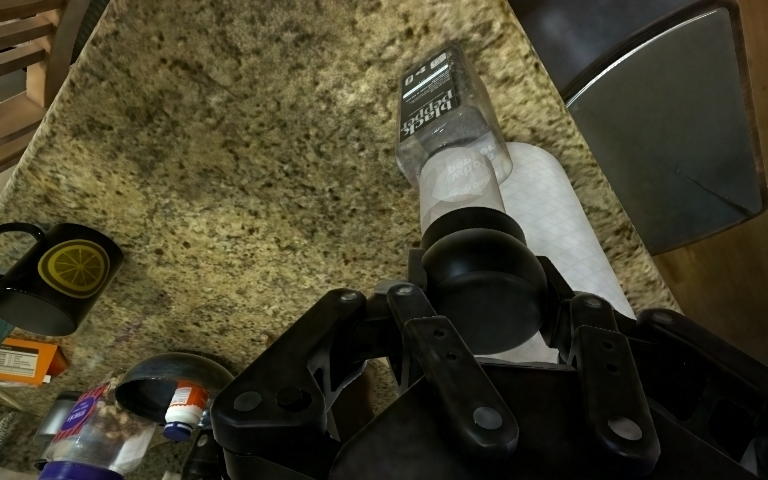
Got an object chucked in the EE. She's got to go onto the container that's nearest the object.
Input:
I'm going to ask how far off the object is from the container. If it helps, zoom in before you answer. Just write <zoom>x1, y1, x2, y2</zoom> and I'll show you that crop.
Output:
<zoom>370, 140, 590, 360</zoom>
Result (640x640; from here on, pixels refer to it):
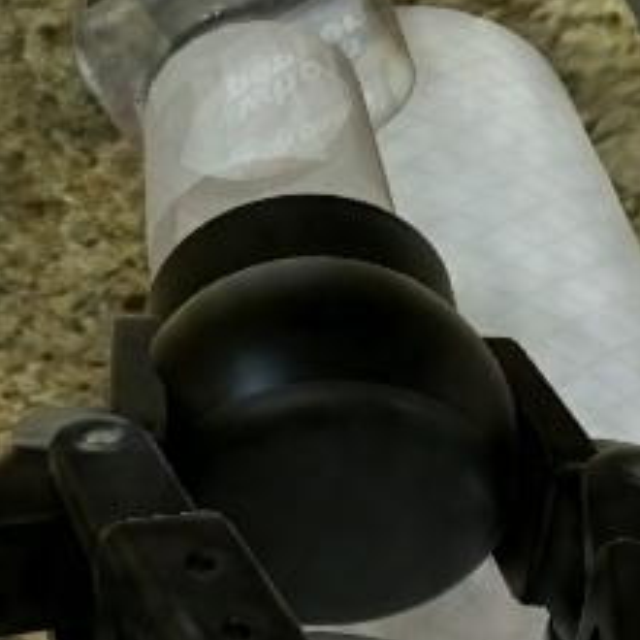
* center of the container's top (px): (272, 256)
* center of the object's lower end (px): (295, 318)
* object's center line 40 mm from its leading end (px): (322, 511)
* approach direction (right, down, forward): [0.05, -0.69, 0.72]
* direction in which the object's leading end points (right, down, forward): [0.09, -0.61, 0.79]
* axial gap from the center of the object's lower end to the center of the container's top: 14.7 mm
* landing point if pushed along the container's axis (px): (285, 256)
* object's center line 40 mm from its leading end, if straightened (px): (330, 531)
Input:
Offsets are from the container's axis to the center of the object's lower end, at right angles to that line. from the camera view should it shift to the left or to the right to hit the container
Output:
to the left
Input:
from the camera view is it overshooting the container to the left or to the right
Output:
to the right
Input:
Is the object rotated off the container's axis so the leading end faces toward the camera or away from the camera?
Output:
away
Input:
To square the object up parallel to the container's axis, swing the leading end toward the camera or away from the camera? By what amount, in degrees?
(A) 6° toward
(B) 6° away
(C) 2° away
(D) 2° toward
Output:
A
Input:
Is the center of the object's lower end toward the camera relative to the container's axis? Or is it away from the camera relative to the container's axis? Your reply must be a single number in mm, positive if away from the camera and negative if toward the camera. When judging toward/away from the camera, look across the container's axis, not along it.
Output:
0.6
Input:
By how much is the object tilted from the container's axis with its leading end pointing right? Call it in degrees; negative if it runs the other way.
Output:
1
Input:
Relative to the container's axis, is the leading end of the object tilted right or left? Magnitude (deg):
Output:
right, 1°
